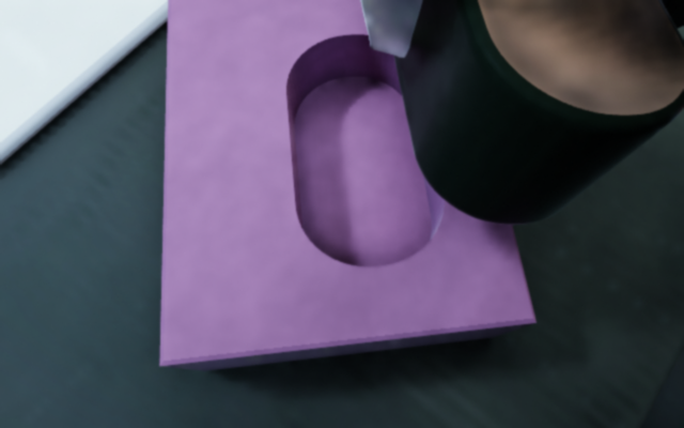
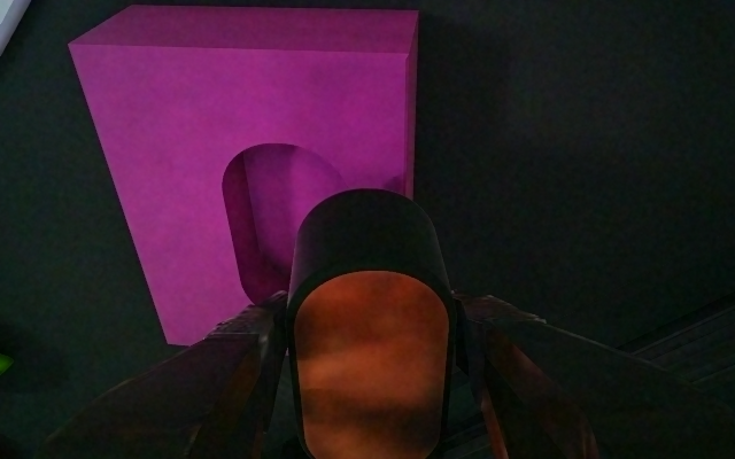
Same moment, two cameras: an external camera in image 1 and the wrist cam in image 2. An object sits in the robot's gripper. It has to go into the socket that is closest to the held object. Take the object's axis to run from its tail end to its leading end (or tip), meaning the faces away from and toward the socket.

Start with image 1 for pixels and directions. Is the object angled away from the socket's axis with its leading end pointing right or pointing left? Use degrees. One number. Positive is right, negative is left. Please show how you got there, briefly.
Leading end at [474, 93]
20 mm back along its center line: [515, 24]
If it were straight, that would be at [500, 32]
The difference has a component of 13.9 px right
At about 5.29 px/mm, that's 13.9 / 5.29 = 2.6 mm
Its tail end leans asin(2.6 / 20) = 7° that way, so its leading end points left
Final answer: -7
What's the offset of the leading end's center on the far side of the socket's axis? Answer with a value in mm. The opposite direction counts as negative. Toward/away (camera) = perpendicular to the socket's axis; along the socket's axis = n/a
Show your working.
Image 1: leading end at [474, 93], socket at [361, 139]
Image 2: leading end at [367, 295], socket at [291, 244]
Let g be the gap along the axis, d the offset away from image 1's camera, and s the offset to the right in image 1
s ≈ 24.7 mm
In image 1 it looks 11.6 mm out along the axis: 0.49 g + 0.86 d - 0.17 s = 11.6
In image 2 it looks 5.7 mm out along the axis: 0.66 g - 0.75 d - 0.02 s = 5.7
Solving: g = 18.4 mm, d = 7.9 mm
Final answer: 7.9
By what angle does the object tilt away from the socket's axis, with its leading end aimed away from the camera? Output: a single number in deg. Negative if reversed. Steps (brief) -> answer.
Leading end at [474, 93]
20 mm back along its center line: [515, 24]
If it were straight, that would be at [500, 32]
The difference has a component of 12.1 px away from the camera
At about 4.11 px/mm, that's 12.1 / 4.11 = 2.9 mm
Its tail end leans asin(2.9 / 20) = 8° that way, so its leading end points towards the camera
Final answer: -8
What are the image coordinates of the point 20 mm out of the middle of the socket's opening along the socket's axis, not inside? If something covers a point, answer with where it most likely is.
[363, 96]
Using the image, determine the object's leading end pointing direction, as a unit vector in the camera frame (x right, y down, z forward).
[-0.15, 0.44, 0.89]
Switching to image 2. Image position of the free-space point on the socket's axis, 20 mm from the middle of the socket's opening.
[274, 288]
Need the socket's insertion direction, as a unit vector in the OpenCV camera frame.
[0.14, -0.59, 0.79]
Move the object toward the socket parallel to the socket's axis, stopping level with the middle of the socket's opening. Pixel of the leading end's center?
[375, 253]
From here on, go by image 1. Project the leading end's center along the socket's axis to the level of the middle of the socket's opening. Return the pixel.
[457, 133]
